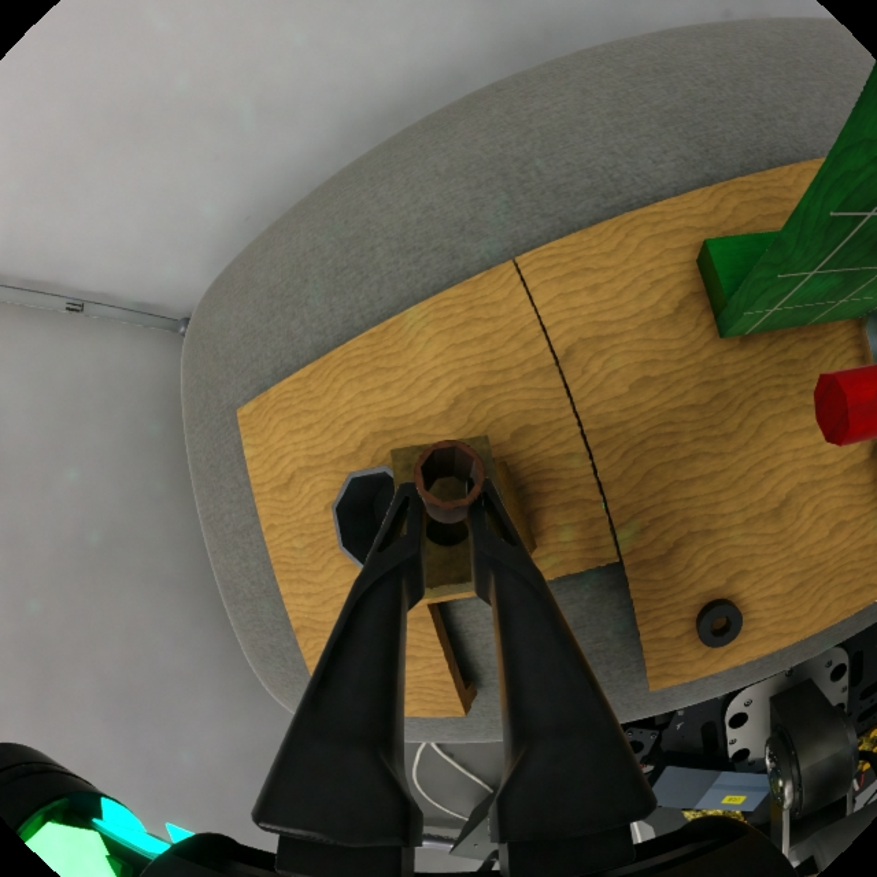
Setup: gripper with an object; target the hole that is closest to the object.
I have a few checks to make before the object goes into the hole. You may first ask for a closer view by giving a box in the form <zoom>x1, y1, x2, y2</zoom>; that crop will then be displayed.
<zoom>370, 390, 570, 590</zoom>
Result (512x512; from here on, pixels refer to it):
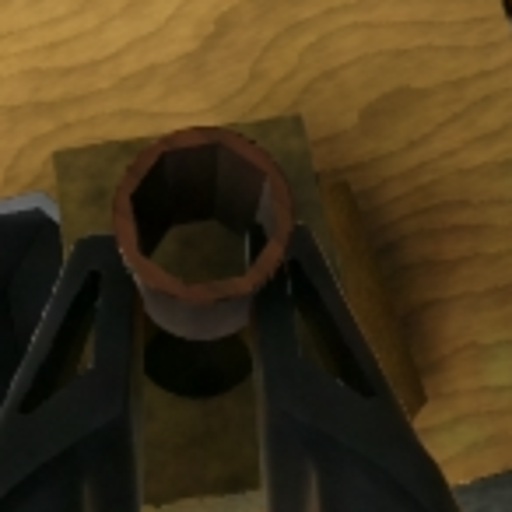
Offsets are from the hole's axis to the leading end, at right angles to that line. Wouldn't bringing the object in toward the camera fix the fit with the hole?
Yes
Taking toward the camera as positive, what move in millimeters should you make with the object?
1.9 mm
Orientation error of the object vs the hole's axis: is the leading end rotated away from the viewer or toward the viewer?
Away
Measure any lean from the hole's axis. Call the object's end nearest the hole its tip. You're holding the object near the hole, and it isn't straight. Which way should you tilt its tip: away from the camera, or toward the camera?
toward
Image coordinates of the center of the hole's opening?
(197, 334)
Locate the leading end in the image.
(201, 273)
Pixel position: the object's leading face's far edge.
(203, 206)
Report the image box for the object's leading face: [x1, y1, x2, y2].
[134, 207, 269, 340]
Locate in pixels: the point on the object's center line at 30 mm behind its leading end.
(203, 212)
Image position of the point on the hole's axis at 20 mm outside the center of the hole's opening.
(198, 277)
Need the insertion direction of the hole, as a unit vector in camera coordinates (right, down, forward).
[0.01, 0.50, 0.87]
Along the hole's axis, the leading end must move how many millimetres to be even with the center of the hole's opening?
16.4 mm
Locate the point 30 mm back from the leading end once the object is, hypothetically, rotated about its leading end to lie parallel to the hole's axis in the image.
(205, 143)
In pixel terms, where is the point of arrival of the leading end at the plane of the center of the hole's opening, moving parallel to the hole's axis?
(200, 320)
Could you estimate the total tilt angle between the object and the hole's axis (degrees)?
12°
